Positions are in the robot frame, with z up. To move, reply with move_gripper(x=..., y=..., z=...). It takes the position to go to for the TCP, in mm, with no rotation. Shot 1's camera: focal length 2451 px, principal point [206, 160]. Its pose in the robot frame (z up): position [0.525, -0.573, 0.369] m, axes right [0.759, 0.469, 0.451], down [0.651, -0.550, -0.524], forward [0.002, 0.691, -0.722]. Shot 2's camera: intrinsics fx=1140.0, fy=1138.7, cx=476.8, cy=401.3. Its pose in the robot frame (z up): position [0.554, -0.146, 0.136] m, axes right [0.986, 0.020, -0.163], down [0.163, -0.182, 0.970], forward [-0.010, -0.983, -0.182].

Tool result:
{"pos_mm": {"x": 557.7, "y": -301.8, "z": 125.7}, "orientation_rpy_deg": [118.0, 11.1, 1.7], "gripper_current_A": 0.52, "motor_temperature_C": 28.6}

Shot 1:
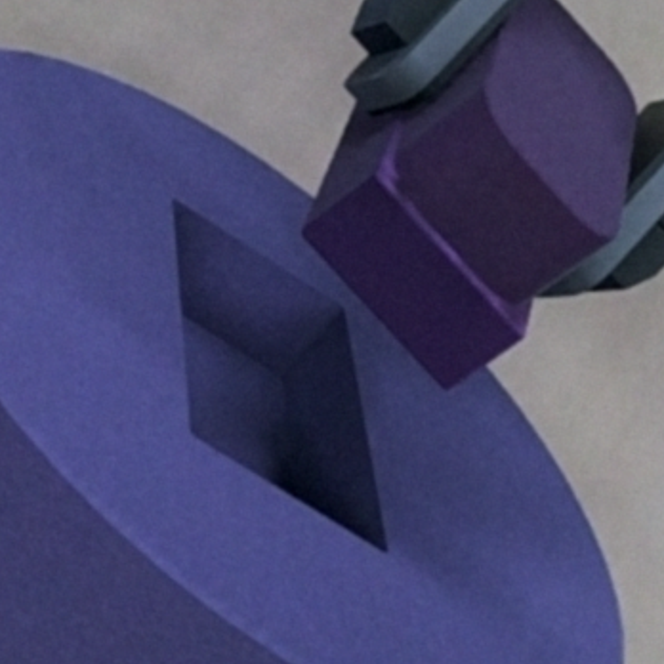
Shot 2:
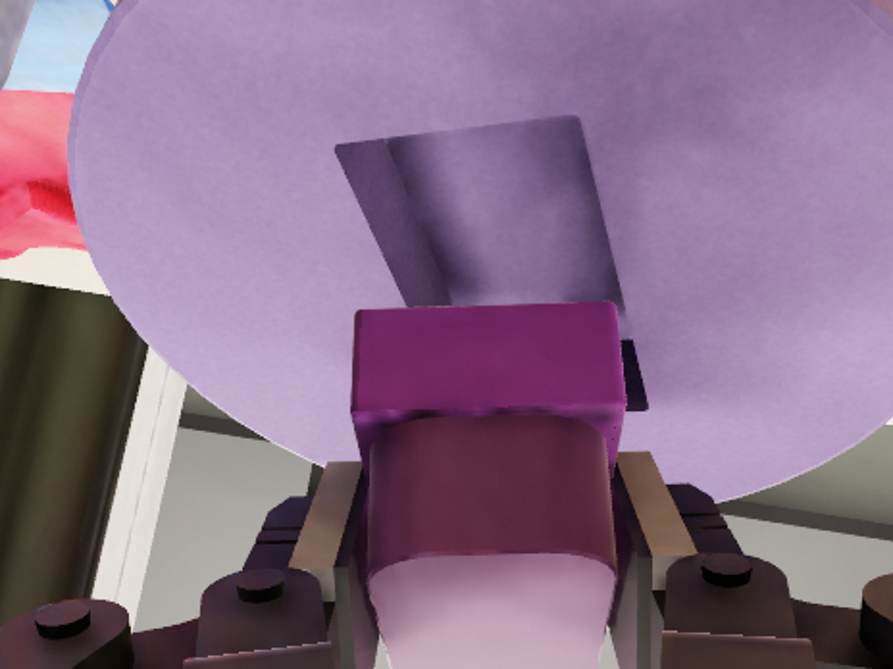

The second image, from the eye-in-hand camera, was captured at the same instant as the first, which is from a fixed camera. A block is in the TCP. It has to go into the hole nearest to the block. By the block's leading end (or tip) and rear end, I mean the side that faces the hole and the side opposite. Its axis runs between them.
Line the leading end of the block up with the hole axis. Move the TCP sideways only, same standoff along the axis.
move_gripper(x=557.4, y=-305.3, z=127.4)
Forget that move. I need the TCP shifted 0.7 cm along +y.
move_gripper(x=557.7, y=-294.8, z=125.7)
